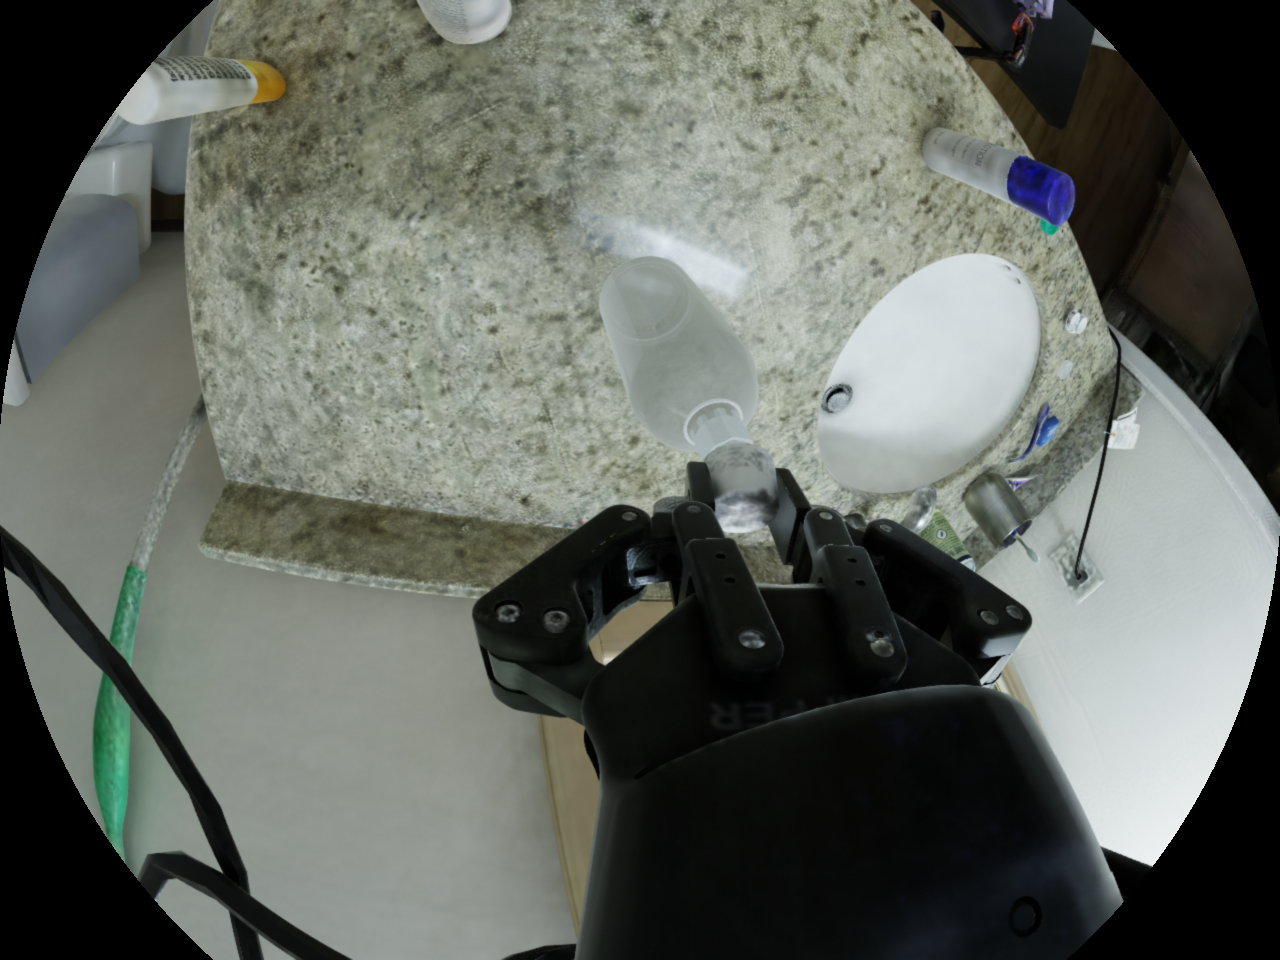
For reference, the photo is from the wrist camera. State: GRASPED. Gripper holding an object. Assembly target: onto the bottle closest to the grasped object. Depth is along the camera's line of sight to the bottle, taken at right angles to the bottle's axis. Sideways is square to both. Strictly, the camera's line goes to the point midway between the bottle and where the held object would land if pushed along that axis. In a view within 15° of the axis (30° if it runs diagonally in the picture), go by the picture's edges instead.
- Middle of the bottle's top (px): [730, 458]
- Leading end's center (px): [738, 467]
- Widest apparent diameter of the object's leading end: 73 px
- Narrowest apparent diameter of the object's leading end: 46 px
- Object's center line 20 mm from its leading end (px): [741, 510]
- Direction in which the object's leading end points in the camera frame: [0.07, -0.80, 0.60]
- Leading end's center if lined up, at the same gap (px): [737, 472]
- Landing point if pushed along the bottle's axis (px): [730, 453]
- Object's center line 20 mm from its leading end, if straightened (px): [756, 505]
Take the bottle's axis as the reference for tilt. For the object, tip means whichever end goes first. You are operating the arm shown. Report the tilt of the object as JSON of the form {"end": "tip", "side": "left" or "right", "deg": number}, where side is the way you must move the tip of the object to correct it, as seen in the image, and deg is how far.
{"end": "tip", "side": "left", "deg": 16.9}
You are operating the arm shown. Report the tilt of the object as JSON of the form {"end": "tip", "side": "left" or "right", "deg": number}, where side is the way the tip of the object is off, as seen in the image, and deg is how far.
{"end": "tip", "side": "right", "deg": 16.9}
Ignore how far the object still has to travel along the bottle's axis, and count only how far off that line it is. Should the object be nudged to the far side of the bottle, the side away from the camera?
Yes
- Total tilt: 16.9 degrees
